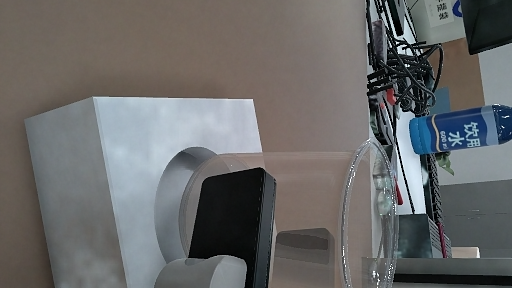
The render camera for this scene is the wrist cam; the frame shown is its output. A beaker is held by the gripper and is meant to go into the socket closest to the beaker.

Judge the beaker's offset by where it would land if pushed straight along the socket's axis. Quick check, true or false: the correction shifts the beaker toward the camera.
True
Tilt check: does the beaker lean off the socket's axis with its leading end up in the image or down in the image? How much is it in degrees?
Up, 7 degrees
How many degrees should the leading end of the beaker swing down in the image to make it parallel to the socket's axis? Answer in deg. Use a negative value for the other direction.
7
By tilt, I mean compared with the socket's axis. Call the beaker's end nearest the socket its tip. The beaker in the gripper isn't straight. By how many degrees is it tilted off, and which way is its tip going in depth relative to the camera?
3°, tip away from the camera
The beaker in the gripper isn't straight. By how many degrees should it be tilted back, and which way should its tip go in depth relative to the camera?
3°, tip toward the camera
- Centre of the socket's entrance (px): [204, 213]
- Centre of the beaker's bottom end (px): [216, 214]
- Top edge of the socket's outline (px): [201, 146]
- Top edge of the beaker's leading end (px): [219, 157]
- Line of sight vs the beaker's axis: 50 degrees
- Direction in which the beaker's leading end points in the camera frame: [-0.83, 0.03, 0.56]
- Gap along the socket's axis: 0.32 cm
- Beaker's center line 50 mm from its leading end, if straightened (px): [349, 204]
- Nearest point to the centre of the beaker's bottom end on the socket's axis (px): [211, 212]
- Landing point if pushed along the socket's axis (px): [209, 214]
